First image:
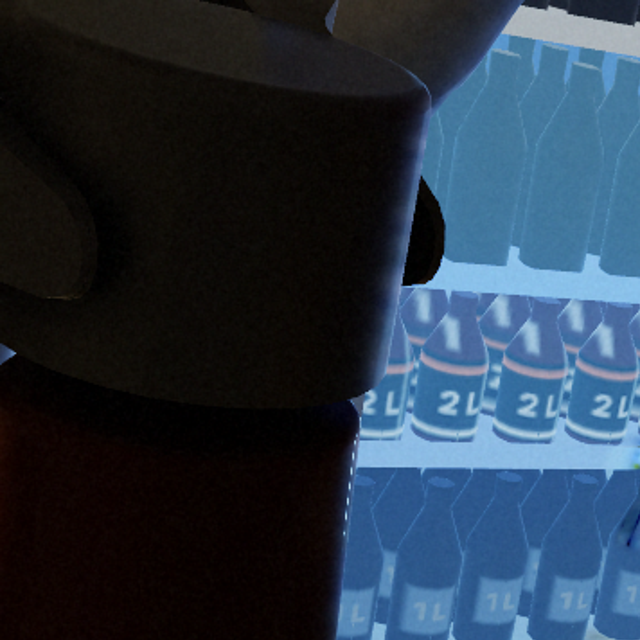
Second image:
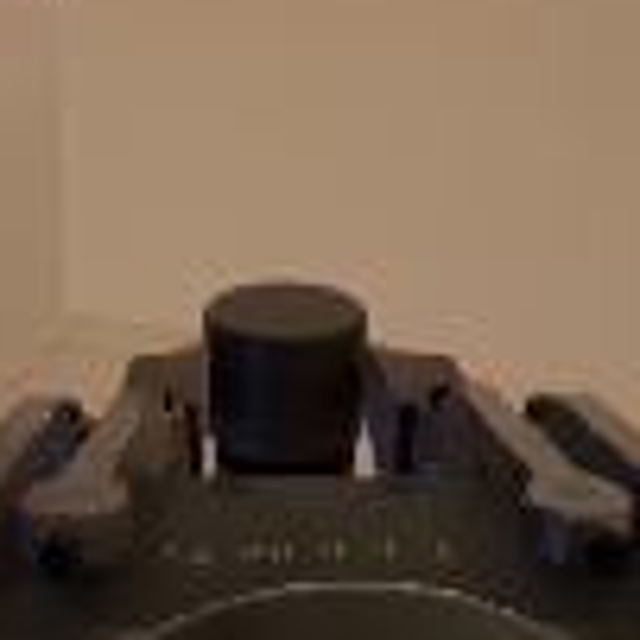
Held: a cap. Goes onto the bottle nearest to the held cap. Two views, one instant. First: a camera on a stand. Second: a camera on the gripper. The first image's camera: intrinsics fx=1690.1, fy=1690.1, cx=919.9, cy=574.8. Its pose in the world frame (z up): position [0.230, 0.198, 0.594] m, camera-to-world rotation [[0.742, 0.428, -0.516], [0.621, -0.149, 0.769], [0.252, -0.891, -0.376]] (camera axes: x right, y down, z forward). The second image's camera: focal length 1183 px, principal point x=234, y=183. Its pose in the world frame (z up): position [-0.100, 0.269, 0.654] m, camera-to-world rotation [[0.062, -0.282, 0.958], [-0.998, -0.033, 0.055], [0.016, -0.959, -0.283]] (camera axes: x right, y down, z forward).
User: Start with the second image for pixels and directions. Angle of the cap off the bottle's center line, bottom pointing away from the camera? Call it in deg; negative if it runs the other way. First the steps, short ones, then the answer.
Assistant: If it were straight, the cap would be seen about 62° from end-on
It's seen about 63° from end-on
Its rear end leans 63 - 62 = 1° away from the camera, so its bottom points toward the camera
So: -1

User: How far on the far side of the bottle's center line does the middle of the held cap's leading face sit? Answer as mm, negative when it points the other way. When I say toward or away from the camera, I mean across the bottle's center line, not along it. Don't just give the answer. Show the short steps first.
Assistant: The second image: bottom at x=283, y=424, bottle at x=285, y=444
The first image: bottom at x=190, y=333, bottle at x=185, y=391
Let g be the gap along the axis, d the offset away from the second image's camera, and s the offset to the right in the second image
s ≈ -0.4 mm
In the second image it looks 3.9 mm out along the axis: 0.88 g + 0.48 d = 3.9
In the first image it looks 4.7 mm out along the axis: 0.93 g - 0.31 d - 0.18 s = 4.7
Solving: g = 4.8 mm, d = -0.6 mm
So: -0.6

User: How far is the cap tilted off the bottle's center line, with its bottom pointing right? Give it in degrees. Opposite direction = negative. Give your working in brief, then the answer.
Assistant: Bottom at x=283, y=424
20 mm back along its center line: x=284, y=327
If it were straight, that would be at x=286, y=328
The difference has a component of 2.0 px left
At about 5.32 px/mm, that's 2.0 / 5.32 = 0.4 mm
Its rear end leans asin(0.4 / 20) = 1° that way, so its bottom points right
So: 1
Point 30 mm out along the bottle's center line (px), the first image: x=220, y=22
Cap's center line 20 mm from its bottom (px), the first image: x=220, y=90
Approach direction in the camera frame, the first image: [-0.25, 0.89, 0.38]
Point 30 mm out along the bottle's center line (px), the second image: x=289, y=301
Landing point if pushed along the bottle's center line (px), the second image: x=283, y=446
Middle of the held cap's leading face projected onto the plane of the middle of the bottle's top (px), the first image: x=185, y=388

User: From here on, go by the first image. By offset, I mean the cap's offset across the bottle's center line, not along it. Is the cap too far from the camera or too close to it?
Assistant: Too far from the camera, by 0.7 mm.

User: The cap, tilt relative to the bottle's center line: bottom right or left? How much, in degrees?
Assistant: Left, 1 degree

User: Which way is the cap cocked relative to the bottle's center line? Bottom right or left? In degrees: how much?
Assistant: Left, 1 degree
